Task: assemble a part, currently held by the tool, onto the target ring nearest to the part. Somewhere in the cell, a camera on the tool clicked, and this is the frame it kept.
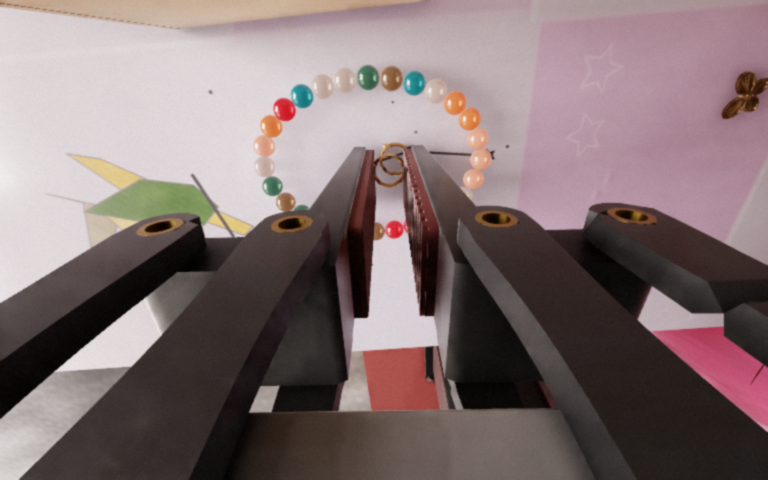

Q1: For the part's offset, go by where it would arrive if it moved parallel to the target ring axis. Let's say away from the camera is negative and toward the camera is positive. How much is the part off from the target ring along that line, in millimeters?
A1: -2.7 mm

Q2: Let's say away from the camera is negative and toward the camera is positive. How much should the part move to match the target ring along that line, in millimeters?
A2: +2.7 mm

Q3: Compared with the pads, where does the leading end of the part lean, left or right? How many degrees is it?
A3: Unclear from this view: somewhere between 19.0° left and 18.0° right. I'd look again from closer, or from another side.
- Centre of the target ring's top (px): [394, 159]
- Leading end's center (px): [390, 169]
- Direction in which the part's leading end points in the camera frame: [0.00, -0.46, 0.89]

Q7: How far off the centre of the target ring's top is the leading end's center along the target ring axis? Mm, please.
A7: Hard to tell when looking along the axis: roughly 0 to 7 mm. A side view would settle it.
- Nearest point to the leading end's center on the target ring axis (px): [395, 161]
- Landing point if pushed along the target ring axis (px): [389, 166]
